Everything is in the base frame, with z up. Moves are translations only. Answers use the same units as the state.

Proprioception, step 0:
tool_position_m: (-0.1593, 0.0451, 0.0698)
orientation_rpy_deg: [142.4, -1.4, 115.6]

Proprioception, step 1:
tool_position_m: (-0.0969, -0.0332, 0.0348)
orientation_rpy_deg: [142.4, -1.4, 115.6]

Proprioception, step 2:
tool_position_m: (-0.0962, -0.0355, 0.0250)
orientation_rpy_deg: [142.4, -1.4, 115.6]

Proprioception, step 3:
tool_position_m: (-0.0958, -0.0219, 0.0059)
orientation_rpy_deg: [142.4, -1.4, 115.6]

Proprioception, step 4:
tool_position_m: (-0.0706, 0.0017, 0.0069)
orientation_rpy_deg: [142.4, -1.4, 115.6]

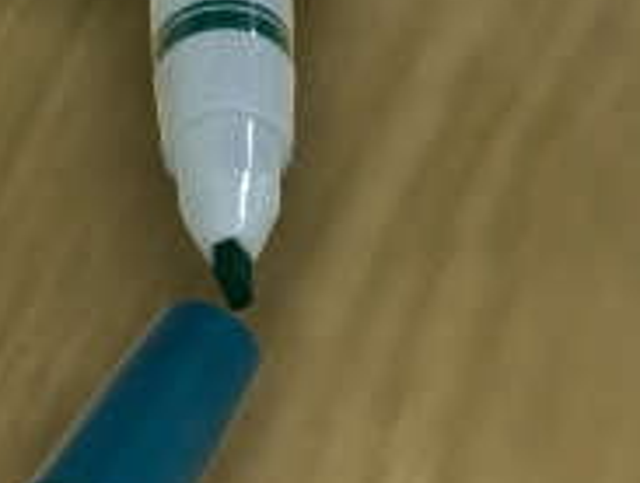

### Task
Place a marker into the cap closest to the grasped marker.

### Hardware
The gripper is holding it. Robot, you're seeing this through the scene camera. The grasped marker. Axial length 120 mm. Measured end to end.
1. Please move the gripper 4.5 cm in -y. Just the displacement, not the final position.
(0.0000, -0.0450, 0.0000)
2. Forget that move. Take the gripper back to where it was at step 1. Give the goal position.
(-0.0969, -0.0332, 0.0348)
